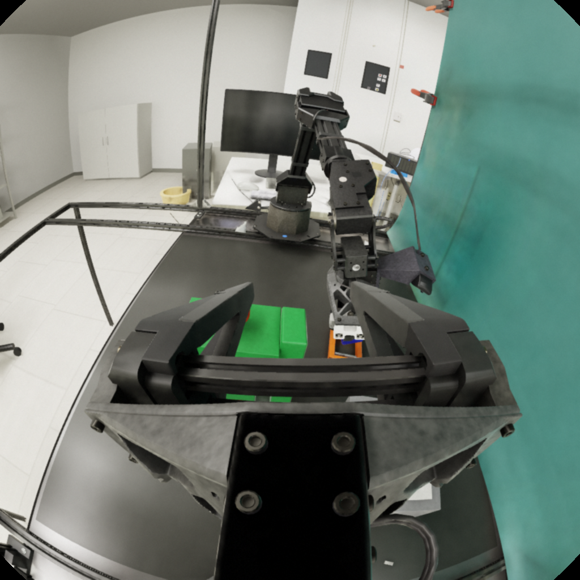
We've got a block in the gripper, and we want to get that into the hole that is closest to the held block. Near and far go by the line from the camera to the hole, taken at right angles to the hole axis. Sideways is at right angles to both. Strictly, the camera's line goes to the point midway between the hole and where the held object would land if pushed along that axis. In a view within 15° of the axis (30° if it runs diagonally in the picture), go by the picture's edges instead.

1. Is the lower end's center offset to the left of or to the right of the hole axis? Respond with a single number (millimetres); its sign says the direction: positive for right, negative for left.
0
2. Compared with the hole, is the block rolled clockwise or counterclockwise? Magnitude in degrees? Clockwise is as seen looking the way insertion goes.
10° counterclockwise
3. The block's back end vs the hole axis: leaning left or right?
left
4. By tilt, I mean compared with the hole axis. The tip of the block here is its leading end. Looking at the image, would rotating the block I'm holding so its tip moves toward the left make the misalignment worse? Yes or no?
No
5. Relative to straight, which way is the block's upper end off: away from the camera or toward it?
Its upper end is off toward the camera.
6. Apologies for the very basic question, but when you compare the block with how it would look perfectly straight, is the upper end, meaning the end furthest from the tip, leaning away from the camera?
No
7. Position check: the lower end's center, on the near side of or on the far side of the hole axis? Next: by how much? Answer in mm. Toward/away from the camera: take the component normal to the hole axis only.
Hard to tell from this view: probably between 9 mm to the near side and 2 mm to the far side. A closer look or another angle would help.
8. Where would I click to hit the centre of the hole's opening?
(346, 346)
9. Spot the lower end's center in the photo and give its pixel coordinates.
(351, 335)
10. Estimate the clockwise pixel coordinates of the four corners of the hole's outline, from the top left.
(335, 333), (357, 338), (357, 359), (334, 354)
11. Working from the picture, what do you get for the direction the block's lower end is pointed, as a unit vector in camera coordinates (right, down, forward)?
[0.24, 0.71, 0.66]
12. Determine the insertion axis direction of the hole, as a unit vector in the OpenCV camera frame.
[-0.14, 0.78, 0.61]
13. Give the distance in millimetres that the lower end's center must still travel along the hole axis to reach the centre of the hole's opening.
Can't tell exactly from this far: about 12 to 65 mm. A closer look would help.
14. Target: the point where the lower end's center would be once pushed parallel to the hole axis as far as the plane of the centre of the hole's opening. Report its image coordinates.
(346, 346)
